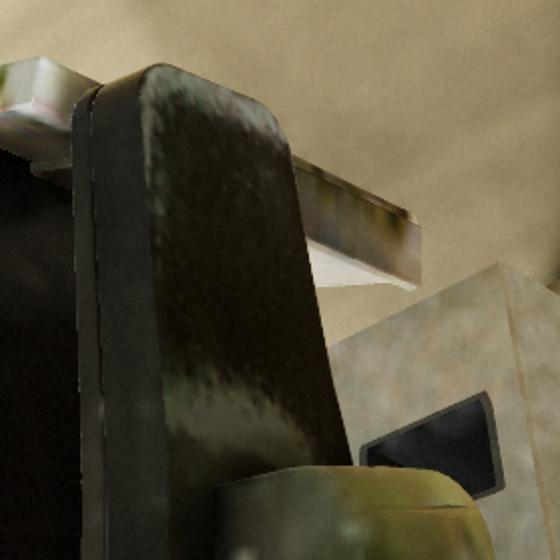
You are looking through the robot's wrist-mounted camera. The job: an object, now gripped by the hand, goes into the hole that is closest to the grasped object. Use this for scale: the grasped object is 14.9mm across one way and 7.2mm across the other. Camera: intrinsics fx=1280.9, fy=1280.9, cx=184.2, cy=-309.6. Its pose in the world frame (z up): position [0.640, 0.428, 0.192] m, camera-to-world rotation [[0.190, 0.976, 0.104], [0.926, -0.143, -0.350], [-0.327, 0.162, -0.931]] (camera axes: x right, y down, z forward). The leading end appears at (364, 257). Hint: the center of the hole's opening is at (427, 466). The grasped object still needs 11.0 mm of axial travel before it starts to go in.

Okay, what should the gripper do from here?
Tilt the object's back end 5 deg up in the image and 10 deg away from the camera, pivoting on its leading end. Turn it 16 deg counterclockwise, as seen from its back end. Move the object 14.9 mm down in the image and 7.7 mm towards the camera. Then slide it straight in.
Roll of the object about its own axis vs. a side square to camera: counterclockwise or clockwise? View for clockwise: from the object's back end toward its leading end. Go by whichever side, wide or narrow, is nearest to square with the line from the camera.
counterclockwise
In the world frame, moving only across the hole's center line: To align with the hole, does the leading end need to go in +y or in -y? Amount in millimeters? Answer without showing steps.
0.1 mm -y
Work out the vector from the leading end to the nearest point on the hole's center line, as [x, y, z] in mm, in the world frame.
[9.4, -0.1, 13.8]
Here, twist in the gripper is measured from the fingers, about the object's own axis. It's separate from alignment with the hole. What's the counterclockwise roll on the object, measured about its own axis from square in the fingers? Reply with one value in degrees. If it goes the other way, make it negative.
-15
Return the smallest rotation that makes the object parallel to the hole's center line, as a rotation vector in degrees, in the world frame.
[7, -8, 3]
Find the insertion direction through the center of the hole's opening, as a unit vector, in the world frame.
[0.73, 0.47, -0.49]
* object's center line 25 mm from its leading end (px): (211, 189)
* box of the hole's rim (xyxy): [366, 399, 494, 524]
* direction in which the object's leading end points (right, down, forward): [0.67, 0.50, 0.55]
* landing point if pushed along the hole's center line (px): (433, 297)
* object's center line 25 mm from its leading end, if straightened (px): (193, 157)
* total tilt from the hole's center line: 11 deg
